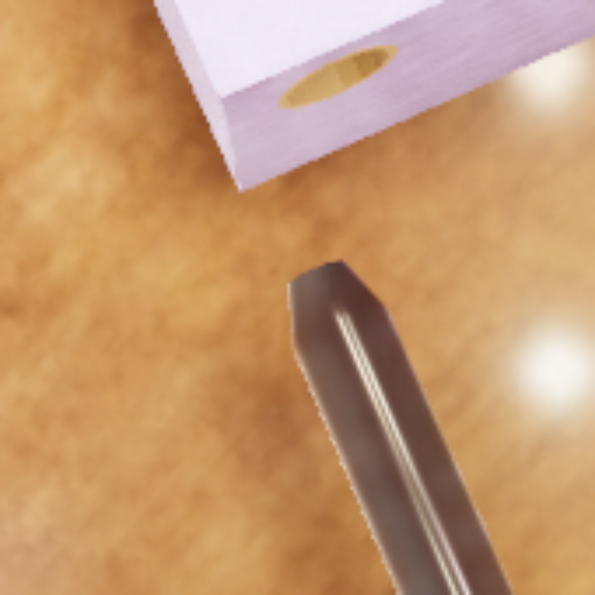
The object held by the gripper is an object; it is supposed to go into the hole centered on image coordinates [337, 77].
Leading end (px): (315, 273)
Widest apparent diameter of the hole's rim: 113 px
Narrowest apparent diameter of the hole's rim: 28 px
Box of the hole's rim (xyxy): [287, 49, 388, 103]
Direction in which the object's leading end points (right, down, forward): [-0.40, -0.90, 0.16]
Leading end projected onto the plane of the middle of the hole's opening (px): (245, 120)
